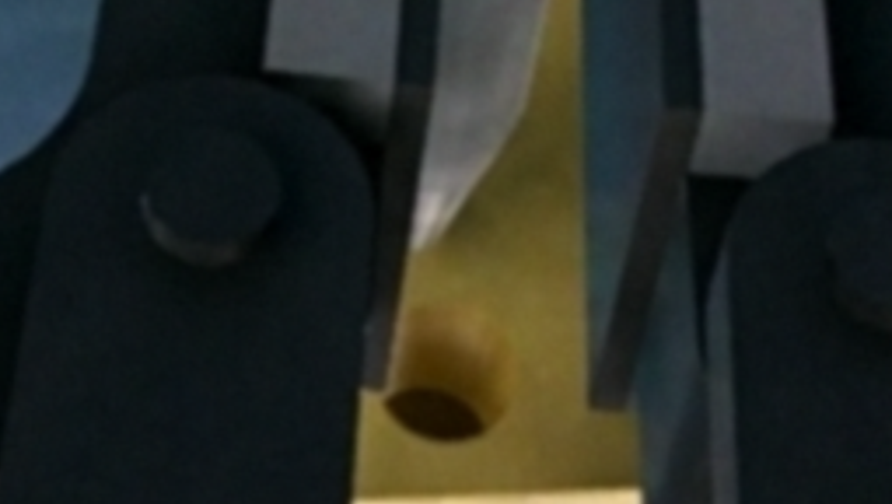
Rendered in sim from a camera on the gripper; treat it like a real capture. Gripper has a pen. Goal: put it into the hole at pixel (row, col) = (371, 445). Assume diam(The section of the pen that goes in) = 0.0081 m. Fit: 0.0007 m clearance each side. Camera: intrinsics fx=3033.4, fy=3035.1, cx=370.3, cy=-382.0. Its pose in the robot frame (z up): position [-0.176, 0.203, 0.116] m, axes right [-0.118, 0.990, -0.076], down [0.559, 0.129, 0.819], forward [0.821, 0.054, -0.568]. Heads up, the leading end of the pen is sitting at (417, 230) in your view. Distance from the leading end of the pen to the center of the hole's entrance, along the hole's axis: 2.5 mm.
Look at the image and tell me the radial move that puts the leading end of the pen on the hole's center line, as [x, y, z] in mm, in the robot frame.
[-0.1, 2.6, 8.6]
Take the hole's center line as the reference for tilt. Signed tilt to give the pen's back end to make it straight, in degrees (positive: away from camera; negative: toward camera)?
-2°
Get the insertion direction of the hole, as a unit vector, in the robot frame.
[1.00, 0.04, 0.00]
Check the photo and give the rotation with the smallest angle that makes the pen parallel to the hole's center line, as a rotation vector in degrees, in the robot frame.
[0, 2, 0]
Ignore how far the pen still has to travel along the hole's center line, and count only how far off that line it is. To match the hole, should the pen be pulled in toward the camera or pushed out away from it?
Pulled in
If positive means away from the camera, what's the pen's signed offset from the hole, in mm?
+8 mm
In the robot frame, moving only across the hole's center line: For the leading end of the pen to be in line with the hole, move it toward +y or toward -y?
+y
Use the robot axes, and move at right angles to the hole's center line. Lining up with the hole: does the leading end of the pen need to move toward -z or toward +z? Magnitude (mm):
9 mm +z
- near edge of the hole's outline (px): (429, 440)
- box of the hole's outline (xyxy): [373, 302, 518, 442]
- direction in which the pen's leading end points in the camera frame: [-0.07, 0.59, 0.80]
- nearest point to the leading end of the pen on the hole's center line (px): (449, 357)
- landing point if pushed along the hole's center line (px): (414, 244)
